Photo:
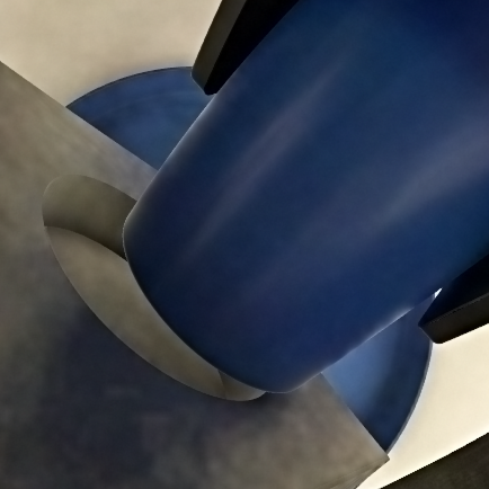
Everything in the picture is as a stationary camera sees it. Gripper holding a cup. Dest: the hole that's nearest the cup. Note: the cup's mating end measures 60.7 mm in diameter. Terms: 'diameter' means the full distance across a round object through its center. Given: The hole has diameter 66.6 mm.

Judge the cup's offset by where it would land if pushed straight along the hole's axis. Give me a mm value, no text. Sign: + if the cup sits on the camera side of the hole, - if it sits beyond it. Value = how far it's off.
-8
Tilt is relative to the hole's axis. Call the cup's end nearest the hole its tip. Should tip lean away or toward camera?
toward
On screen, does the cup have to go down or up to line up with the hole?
Up
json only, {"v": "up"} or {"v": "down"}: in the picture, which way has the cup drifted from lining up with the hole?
{"v": "down"}
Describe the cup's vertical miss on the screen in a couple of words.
Too far down
